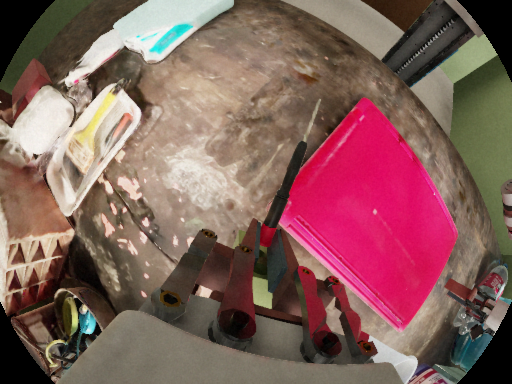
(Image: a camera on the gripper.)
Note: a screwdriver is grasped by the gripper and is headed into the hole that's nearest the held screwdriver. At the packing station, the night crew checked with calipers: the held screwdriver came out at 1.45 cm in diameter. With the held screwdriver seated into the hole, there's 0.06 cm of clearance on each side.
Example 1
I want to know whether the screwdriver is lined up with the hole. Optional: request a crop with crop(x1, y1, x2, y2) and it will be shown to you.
crop(210, 180, 310, 280)
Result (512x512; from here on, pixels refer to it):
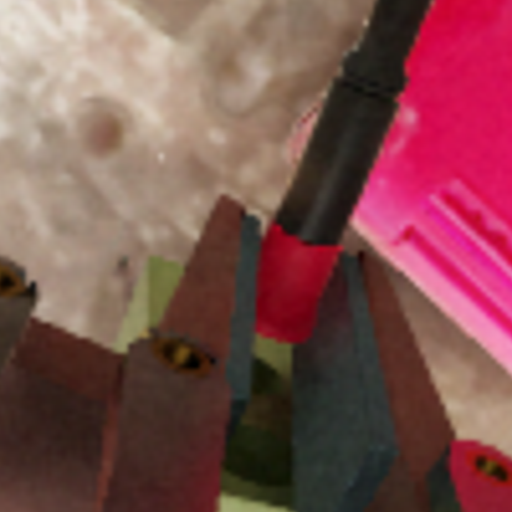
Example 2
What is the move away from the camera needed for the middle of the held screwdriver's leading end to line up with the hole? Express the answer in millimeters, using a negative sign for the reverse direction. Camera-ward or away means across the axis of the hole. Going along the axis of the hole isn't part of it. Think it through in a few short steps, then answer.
Leading end at (267, 321), hole at (237, 368)
Gap along the axis ≈ 10.8 mm
Pushed straight in, it lands at (243, 378)
Its miss has a component of 7.8 px toward the camera
Scale that way ≈ 2.55 px/mm
Offset = 7.8 / 2.55 = 3.1 mm
So: 3.1
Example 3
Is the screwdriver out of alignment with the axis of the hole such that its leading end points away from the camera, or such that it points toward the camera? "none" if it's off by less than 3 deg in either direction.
none
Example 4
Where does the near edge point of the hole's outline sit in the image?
(229, 387)
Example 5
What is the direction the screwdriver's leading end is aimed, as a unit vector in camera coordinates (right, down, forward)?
[-0.37, 0.92, 0.12]
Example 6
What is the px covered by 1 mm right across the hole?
6.2
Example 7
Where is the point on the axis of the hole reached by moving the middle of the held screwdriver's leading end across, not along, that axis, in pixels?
(261, 311)
